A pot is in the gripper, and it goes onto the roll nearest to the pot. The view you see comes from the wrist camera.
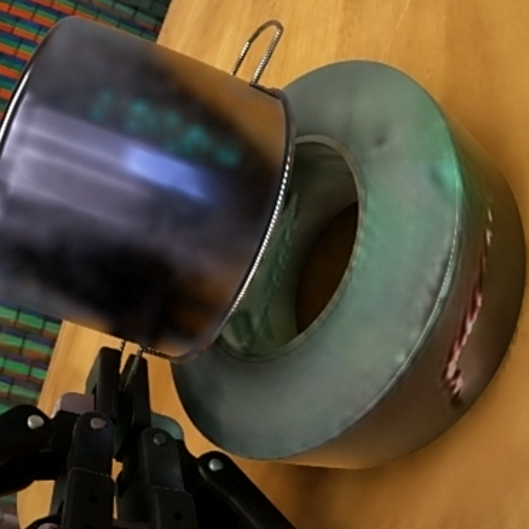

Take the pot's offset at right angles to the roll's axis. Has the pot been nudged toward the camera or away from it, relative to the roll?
Away from it

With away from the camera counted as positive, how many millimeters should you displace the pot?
-6 mm

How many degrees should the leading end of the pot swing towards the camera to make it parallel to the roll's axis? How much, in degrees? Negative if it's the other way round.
-12

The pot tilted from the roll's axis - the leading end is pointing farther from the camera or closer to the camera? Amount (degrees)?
closer, 12 degrees
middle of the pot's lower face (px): [219, 223]
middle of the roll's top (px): [273, 242]
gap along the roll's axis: 19 mm
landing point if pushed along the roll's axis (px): [263, 242]
